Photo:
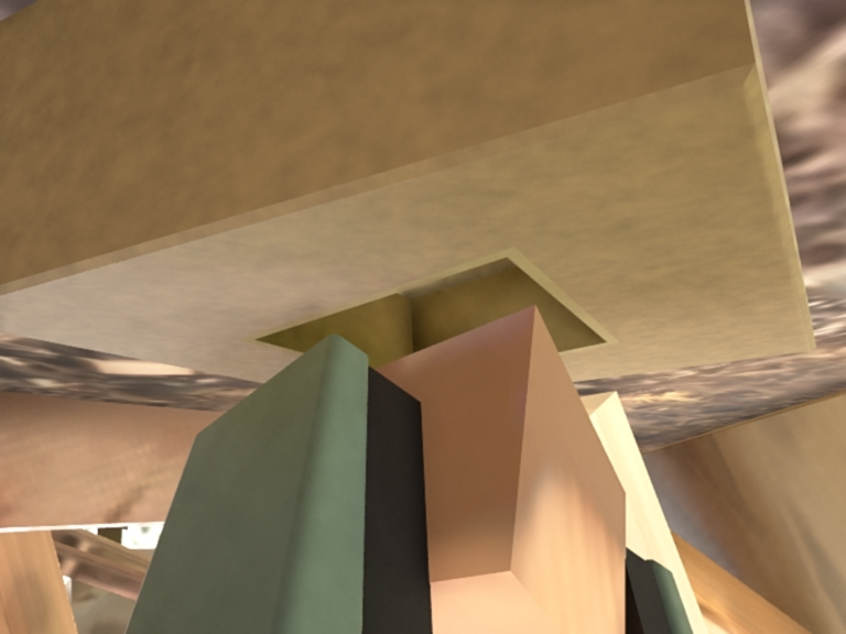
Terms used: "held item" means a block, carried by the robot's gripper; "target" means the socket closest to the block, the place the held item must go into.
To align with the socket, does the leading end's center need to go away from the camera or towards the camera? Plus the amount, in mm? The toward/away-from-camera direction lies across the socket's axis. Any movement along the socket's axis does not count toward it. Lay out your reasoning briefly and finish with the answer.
Leading end at (472, 444), socket at (446, 338)
Gap along the axis ≈ 13.3 mm
Pushed straight in, it lands at (465, 340)
Its miss has a component of 3.4 px away from the camera
Scale that way ≈ 1.74 px/mm
Offset = 3.4 / 1.74 = 2.0 mm
Answer: Towards, 2.0 mm
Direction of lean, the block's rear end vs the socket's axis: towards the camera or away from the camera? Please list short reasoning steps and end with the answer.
If it were straight, the block would be seen about 85° from end-on
It's seen about 61° from end-on
Its rear end leans 85 - 61 = 24° towards the camera, so its leading end points away from the camera
Answer: Towards
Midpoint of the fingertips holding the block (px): (460, 515)
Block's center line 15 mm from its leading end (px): (455, 560)
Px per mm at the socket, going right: 7.8
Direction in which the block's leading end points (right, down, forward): [0.16, -0.77, 0.61]
